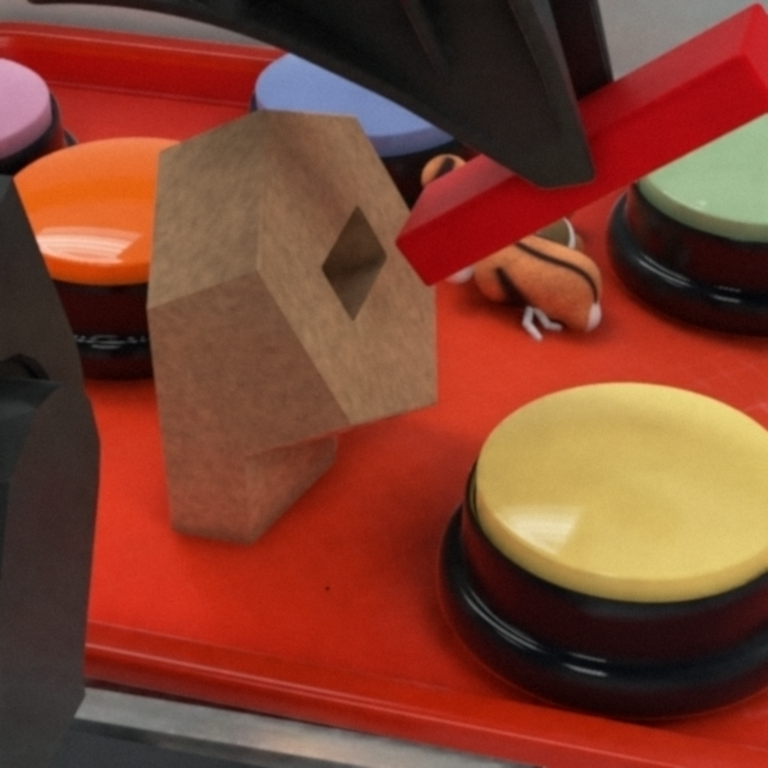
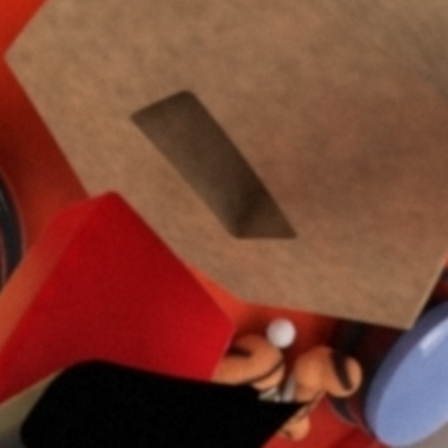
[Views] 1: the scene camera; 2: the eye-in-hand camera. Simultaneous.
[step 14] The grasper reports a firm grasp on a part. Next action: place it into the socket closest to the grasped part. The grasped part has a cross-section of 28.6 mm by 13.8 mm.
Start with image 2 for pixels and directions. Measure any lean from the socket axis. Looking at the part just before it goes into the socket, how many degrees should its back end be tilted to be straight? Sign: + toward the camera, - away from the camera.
-8°

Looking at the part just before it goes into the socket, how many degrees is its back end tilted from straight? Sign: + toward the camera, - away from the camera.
+8°

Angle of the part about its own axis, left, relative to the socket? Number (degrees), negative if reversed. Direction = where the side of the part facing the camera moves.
-1

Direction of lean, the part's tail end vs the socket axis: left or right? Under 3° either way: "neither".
Right

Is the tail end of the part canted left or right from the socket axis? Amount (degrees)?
Right, 4°
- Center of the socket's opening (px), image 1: [355, 262]
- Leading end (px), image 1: [425, 236]
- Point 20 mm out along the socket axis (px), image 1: [427, 236]
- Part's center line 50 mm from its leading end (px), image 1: [605, 140]
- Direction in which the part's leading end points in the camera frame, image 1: [-0.76, 0.37, 0.53]
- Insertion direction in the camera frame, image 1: [-0.84, 0.26, 0.48]
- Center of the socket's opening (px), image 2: [216, 174]
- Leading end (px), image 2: [153, 265]
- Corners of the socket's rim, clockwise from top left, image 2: [126, 116], [188, 87], [300, 239], [233, 239]
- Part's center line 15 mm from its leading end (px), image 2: [102, 353]
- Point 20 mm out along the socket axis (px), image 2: [150, 268]
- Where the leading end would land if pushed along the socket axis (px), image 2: [217, 174]
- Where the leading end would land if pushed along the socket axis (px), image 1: [354, 261]

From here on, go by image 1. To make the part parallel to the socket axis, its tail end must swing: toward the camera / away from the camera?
Away

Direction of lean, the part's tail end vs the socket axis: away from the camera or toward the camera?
Toward
